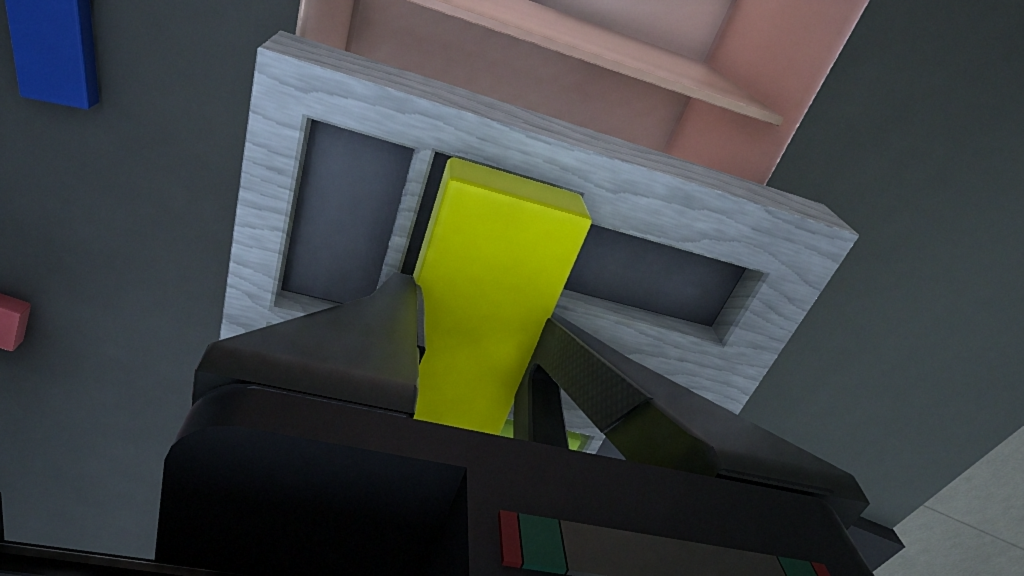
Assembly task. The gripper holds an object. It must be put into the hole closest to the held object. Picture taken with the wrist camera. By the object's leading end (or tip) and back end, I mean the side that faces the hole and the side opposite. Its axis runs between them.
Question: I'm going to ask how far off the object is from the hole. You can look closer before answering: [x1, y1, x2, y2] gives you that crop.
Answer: [230, 16, 790, 576]
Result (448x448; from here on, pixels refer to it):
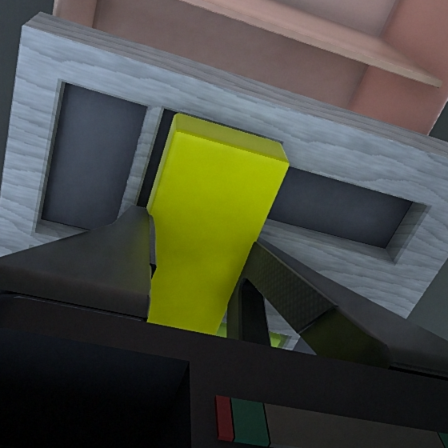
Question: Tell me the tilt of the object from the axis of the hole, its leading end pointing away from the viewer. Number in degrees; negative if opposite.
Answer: 1
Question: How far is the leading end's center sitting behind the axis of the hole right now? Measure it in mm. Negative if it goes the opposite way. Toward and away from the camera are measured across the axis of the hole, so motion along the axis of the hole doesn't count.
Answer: -2
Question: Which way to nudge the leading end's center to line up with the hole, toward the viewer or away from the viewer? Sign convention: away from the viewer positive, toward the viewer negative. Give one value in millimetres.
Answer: 2
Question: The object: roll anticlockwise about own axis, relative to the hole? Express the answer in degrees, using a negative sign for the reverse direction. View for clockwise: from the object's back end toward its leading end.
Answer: 0
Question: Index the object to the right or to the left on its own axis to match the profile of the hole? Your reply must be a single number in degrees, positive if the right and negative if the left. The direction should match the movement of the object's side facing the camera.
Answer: 0
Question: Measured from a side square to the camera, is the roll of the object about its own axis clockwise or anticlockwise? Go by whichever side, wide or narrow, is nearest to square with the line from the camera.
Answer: clockwise
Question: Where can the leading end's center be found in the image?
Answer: (196, 221)
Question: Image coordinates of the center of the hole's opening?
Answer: (189, 223)
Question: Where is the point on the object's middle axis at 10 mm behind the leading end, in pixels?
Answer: (197, 241)
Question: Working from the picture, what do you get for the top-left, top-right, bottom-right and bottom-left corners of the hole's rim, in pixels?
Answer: (162, 107), (282, 142), (210, 312), (109, 292)
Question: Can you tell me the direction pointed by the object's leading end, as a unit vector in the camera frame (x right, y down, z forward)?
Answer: [-0.08, -0.51, 0.86]
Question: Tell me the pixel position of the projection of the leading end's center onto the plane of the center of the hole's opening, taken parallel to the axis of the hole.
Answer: (195, 216)
